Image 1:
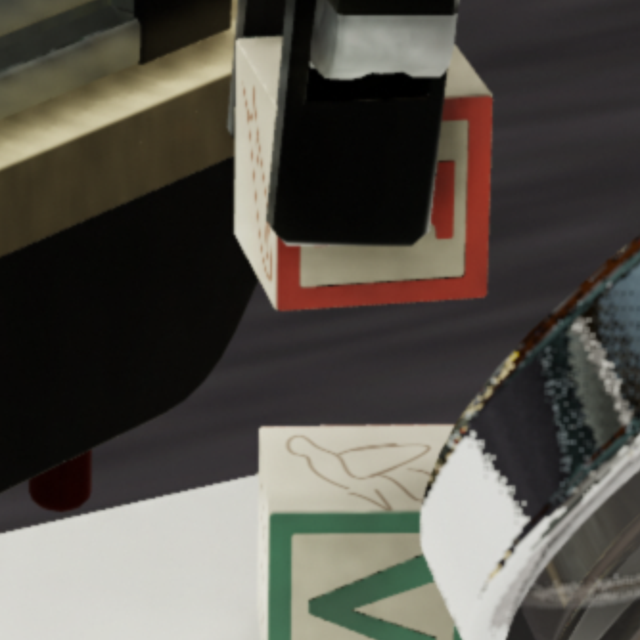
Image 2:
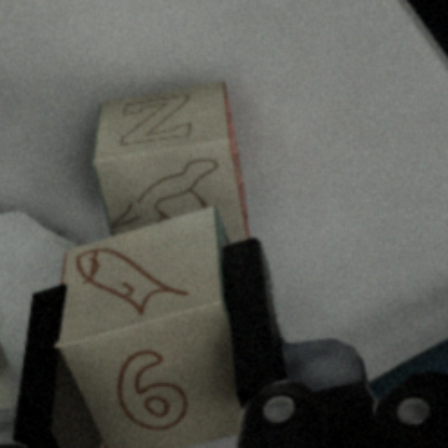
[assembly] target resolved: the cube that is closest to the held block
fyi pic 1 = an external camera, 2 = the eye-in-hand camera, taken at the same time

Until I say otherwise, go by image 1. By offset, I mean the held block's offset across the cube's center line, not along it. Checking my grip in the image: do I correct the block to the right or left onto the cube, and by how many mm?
Right, 2 mm
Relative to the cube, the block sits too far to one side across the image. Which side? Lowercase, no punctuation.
left
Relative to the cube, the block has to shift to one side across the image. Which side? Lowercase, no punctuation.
right
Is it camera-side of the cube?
Yes.
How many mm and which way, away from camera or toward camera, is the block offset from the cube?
1 mm toward the camera.
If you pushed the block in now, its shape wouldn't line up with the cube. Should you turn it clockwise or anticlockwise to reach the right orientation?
Turn it clockwise.
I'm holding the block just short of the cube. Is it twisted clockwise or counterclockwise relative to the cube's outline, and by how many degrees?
Counterclockwise, 9 degrees.
